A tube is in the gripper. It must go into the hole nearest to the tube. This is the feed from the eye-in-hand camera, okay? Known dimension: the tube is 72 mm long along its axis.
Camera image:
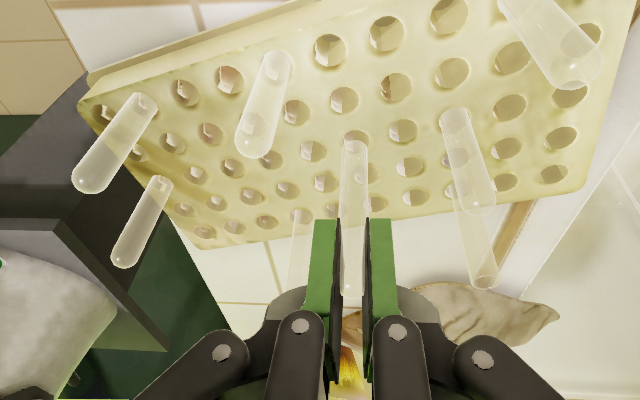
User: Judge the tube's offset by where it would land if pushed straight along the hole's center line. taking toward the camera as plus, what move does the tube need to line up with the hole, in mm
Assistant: +1.9 mm

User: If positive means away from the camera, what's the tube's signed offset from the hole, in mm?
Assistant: +1.9 mm
